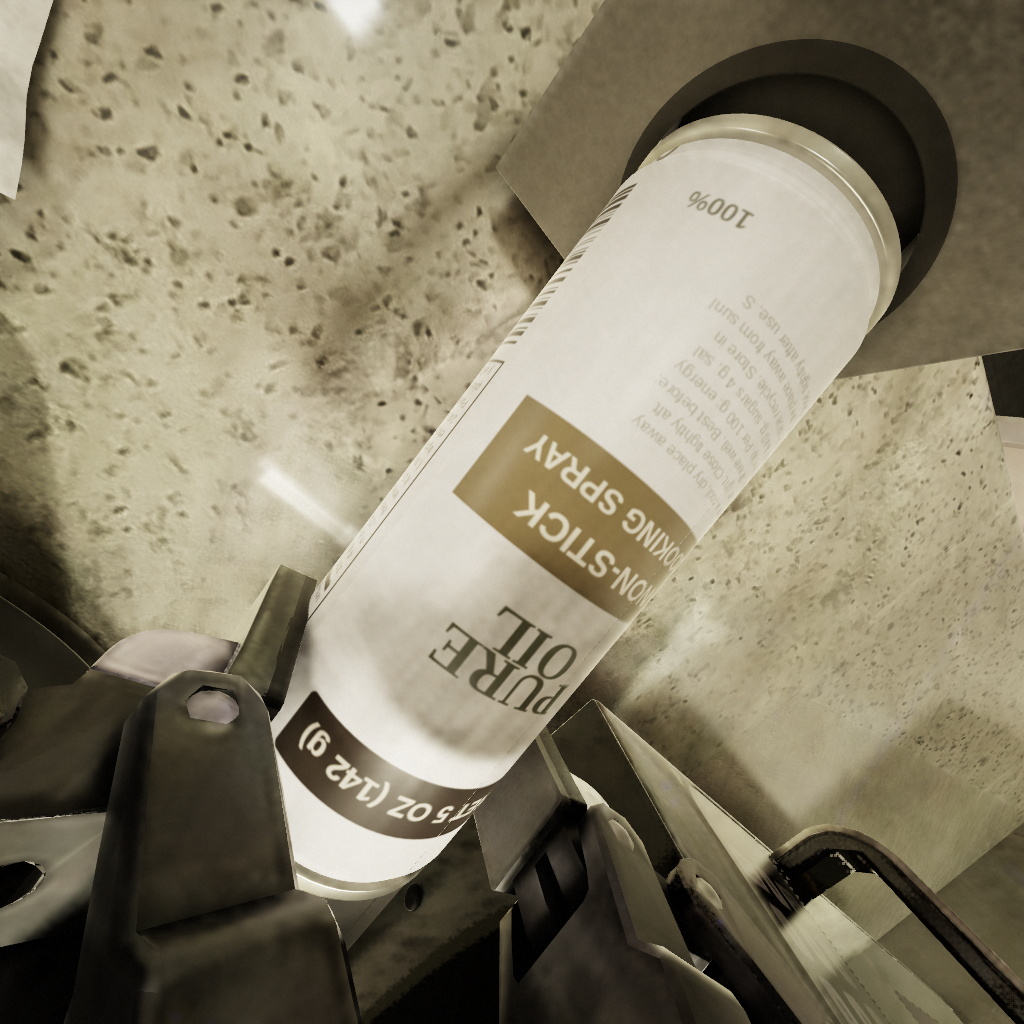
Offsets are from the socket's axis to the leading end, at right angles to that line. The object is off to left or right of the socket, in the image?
Right

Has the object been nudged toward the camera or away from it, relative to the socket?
Toward it

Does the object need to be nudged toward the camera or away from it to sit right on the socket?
Away from it

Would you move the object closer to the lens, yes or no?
No

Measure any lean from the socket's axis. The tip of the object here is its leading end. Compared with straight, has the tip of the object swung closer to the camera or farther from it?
closer

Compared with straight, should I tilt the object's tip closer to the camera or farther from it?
Farther from the camera.

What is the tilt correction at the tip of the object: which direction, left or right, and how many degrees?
Left, 5.1°
